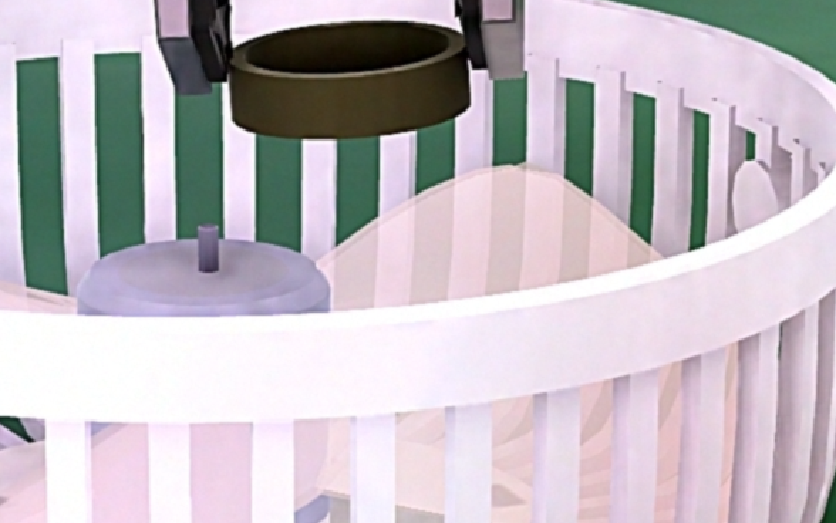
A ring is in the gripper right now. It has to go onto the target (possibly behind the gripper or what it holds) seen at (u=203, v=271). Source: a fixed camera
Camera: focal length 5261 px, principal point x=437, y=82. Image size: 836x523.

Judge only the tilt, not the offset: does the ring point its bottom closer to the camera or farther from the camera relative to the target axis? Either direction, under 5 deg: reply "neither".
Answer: neither
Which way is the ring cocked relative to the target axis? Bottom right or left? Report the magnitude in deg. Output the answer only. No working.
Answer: right, 4 deg
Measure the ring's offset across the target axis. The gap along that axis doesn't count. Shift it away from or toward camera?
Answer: Away
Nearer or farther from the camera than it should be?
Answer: nearer
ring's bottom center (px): x=351, y=109
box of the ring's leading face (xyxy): [232, 80, 470, 139]
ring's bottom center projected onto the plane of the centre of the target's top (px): x=352, y=274
